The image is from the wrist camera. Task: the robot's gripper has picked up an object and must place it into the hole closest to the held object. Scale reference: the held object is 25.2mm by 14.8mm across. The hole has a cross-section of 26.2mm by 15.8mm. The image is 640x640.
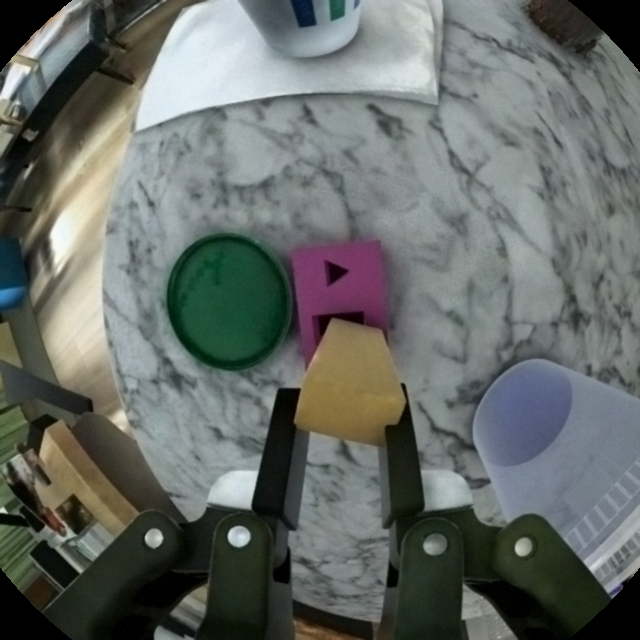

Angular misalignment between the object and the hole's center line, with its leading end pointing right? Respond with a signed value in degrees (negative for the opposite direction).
0.8

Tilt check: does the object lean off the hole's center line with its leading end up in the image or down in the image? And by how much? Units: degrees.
Up, 0.5°

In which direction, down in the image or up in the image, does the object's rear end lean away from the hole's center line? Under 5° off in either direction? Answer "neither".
neither

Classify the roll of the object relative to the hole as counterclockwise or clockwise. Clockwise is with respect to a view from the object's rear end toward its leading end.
Clockwise

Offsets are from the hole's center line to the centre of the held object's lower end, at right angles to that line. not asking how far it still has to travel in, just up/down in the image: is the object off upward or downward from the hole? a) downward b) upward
a

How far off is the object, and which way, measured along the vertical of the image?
3.6 mm toward the bottom

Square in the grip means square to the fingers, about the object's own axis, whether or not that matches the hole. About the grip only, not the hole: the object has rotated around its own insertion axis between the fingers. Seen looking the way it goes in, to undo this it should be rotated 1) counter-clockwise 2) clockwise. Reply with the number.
1

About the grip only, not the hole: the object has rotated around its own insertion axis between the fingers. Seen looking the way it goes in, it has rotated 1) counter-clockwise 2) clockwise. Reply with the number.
2

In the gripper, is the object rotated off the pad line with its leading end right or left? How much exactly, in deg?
Right, 1.7°

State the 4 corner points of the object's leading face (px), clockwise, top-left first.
[332, 317], [382, 329], [374, 357], [325, 345]

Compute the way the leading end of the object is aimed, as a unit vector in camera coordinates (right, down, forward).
[0.13, -0.20, 0.97]

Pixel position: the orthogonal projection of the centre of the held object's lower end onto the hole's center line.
[339, 329]

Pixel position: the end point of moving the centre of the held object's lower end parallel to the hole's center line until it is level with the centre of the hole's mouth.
[353, 336]
